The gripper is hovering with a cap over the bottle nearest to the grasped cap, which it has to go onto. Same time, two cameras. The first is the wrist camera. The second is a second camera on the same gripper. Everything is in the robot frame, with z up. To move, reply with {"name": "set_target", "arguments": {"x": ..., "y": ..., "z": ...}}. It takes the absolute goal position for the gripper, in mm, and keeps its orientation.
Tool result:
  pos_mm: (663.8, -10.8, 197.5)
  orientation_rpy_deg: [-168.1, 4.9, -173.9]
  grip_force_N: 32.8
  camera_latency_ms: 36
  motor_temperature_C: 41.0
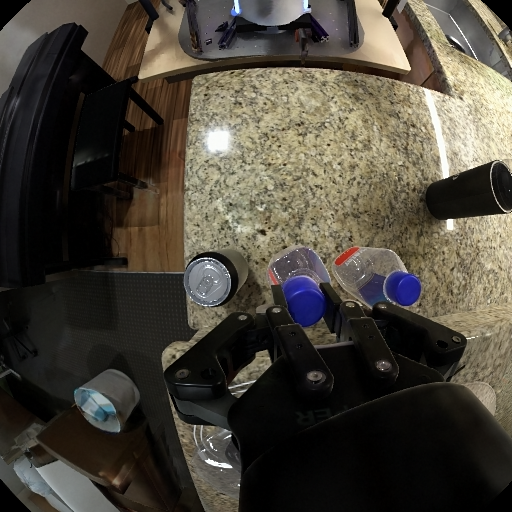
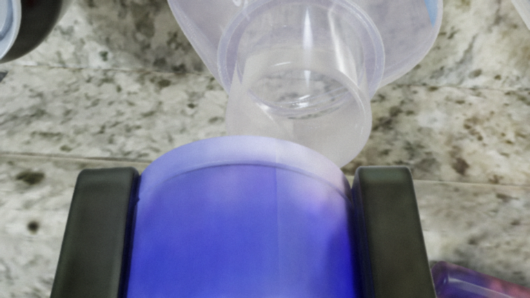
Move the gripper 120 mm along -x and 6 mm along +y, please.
{"name": "set_target", "arguments": {"x": 543.8, "y": -4.8, "z": 197.5}}
